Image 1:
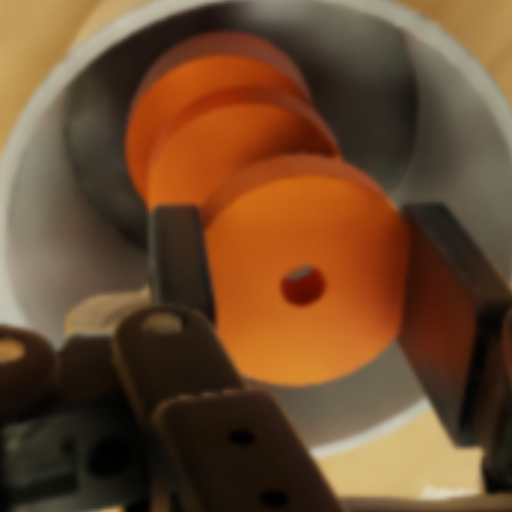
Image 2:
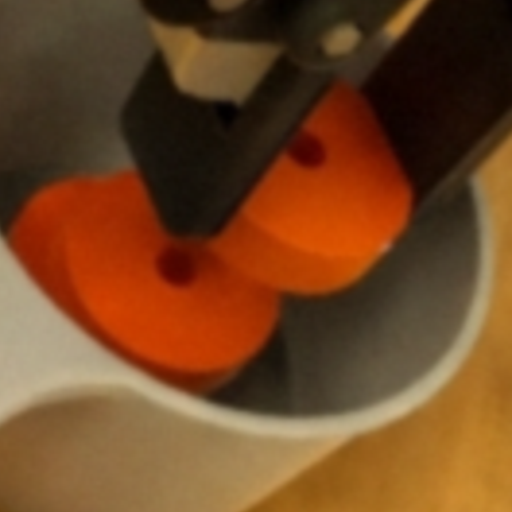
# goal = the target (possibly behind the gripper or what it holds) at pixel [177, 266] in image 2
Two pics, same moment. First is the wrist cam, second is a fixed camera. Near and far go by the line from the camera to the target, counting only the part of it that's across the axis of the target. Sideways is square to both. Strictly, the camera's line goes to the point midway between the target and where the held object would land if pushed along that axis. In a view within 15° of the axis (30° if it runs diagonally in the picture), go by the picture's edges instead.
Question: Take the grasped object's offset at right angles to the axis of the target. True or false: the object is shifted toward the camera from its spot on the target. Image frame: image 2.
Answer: False
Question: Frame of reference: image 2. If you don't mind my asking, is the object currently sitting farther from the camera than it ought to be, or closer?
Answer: farther
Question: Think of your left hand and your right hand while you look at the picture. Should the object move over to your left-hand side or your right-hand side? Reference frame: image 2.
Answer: It should move over to the left-hand side.
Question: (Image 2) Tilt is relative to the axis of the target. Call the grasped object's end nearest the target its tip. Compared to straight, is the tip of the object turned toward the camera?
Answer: Yes
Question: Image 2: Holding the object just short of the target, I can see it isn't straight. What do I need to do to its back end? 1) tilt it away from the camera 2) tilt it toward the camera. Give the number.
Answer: 2
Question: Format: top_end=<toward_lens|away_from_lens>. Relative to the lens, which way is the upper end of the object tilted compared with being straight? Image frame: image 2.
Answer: top_end=away_from_lens
